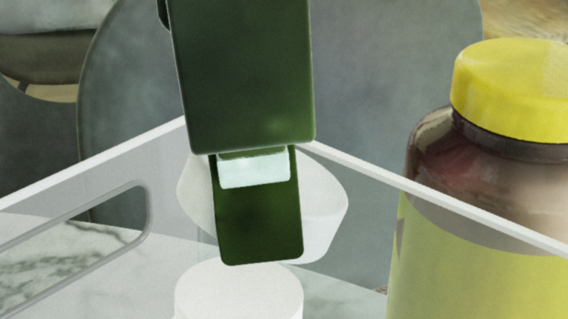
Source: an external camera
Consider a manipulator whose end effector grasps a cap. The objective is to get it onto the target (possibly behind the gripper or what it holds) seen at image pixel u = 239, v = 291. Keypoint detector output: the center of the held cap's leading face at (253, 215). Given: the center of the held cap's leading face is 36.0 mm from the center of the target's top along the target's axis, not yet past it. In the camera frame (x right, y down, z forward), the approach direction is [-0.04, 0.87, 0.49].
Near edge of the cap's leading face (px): (254, 258)
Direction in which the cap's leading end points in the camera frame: [-0.38, 0.84, 0.38]
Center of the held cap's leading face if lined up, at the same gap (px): (241, 194)
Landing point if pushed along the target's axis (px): (249, 314)
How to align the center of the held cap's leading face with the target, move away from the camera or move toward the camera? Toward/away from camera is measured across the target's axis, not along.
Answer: Away
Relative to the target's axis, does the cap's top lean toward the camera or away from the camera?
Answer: Away
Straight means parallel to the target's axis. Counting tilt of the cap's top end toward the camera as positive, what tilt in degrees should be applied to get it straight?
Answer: 4°
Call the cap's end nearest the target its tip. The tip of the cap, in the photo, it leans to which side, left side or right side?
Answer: left
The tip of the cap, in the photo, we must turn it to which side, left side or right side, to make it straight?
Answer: right
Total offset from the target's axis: 11.9 mm
